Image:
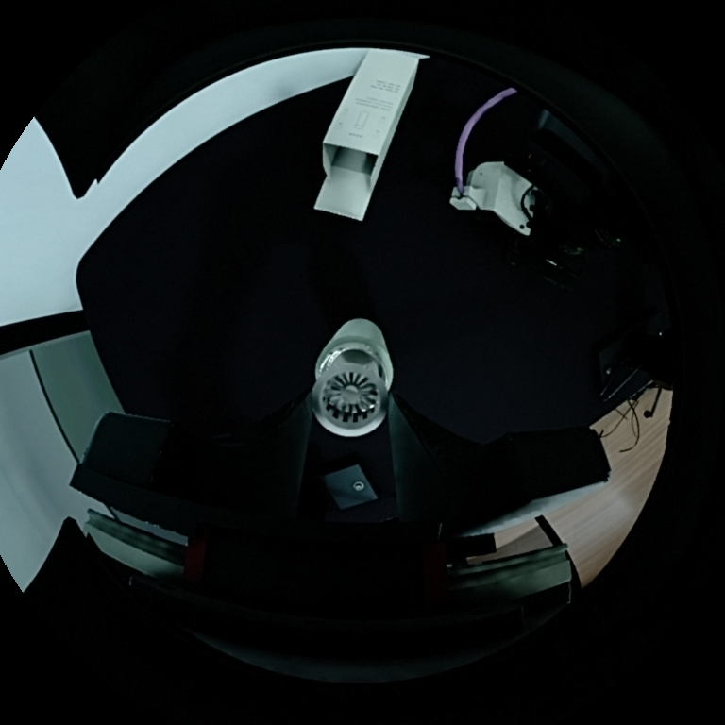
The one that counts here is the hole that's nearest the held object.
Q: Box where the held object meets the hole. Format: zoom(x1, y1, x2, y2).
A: zoom(310, 310, 450, 450)
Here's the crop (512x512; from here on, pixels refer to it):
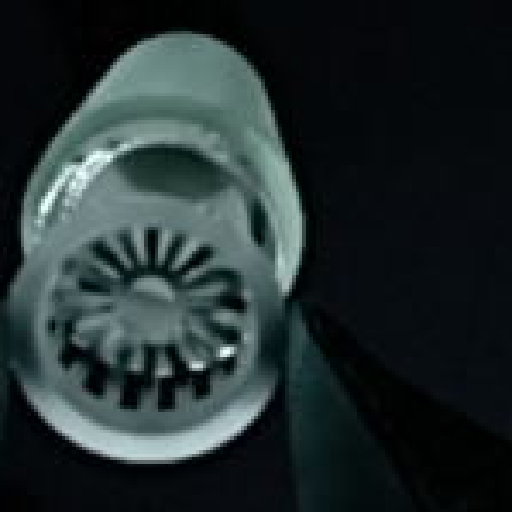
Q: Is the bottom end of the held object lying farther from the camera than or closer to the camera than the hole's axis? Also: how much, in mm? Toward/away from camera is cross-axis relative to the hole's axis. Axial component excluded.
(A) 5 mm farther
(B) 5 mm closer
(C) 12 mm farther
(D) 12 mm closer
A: B
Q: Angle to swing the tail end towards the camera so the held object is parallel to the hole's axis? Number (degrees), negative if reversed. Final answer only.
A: -1
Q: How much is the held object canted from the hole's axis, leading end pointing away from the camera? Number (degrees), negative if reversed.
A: 1
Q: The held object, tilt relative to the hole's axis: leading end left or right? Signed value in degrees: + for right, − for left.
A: -1
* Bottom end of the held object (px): (151,298)
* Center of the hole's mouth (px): (156,258)
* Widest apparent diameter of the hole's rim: 239 px
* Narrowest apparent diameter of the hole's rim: 226 px
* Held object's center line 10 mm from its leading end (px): (148,319)
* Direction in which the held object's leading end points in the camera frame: [0.00, -0.23, 0.97]
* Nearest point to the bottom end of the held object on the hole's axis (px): (143,324)
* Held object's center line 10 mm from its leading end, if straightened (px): (147,320)
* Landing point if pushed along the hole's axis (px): (162,235)
